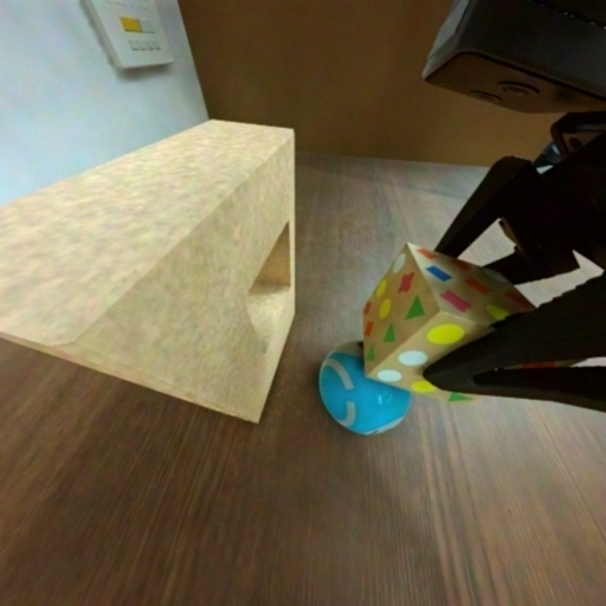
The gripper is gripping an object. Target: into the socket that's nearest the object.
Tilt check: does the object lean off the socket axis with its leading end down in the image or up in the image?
up
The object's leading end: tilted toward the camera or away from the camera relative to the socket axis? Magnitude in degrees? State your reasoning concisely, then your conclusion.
If it were straight, the object would be seen about 107° from end-on
It's seen about 114° from end-on
Its tail end leans 114 - 107 = 7° away from the camera, so its leading end points toward the camera
Answer: 7° toward
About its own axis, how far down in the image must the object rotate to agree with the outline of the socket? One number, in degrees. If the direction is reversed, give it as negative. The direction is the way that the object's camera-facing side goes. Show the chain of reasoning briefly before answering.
Across its leading end, its midline runs from [362, 336] to [417, 267]
Matched to the socket, that would run from [362, 329] to [419, 274]
So it's rolled about 11° up in the image
Answer: +11
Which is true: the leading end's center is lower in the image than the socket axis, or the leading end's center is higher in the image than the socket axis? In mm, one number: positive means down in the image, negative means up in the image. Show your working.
Leading end at [384, 308], socket at [276, 291]
Gap along the axis ≈ 61.0 mm
Pushed straight in, it lands at [278, 285]
Its miss has a component of 6.6 px up in the image
Scale that way ≈ 1.73 px/mm
Offset = 6.6 / 1.73 = 3.8 mm
Answer: -3.8
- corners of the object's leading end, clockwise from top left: [405, 241], [437, 309], [363, 376], [361, 307]
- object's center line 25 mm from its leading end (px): [427, 322]
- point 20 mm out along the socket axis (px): [310, 299]
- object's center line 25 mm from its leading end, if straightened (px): [432, 318]
